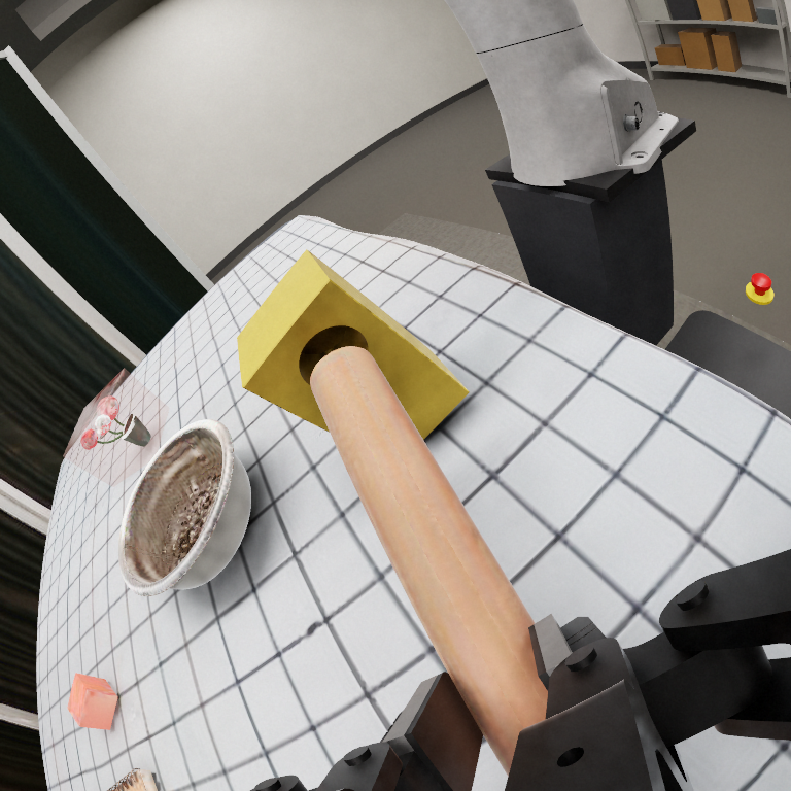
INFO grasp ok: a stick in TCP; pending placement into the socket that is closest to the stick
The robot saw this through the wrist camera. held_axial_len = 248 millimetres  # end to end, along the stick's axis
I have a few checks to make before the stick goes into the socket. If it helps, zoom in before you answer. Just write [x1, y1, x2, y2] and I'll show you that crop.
[190, 140, 540, 490]
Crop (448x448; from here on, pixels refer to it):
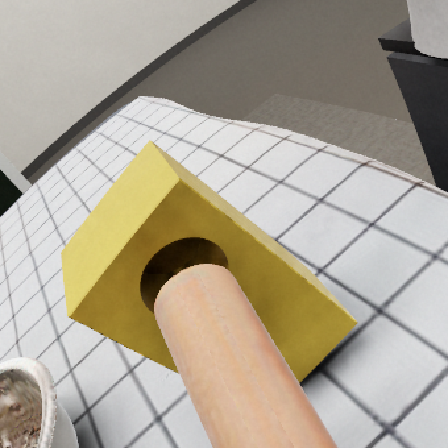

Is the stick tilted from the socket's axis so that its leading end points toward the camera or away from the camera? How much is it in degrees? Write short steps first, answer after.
Leading end at [191, 293]
50 mm back along its center line: [260, 424]
If it were straight, that would be at [249, 401]
The difference has a component of 29.1 px away from the camera
At about 2.66 px/mm, that's 29.1 / 2.66 = 10.9 mm
Its back end leans asin(10.9 / 50) = 13° that way, so its leading end points toward the camera
Answer: Toward, 13°

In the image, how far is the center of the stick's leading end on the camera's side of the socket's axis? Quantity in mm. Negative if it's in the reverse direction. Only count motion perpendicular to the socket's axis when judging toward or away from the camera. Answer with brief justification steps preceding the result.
Leading end at [191, 293], socket at [185, 280]
Gap along the axis ≈ 18.2 mm
Pushed straight in, it lands at [177, 265]
Its miss has a component of 15.9 px toward the camera
Scale that way ≈ 2.49 px/mm
Offset = 15.9 / 2.49 = 6.4 mm
Answer: 6.4
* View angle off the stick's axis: 47°
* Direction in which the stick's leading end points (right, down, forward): [-0.42, -0.70, 0.58]
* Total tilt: 13°
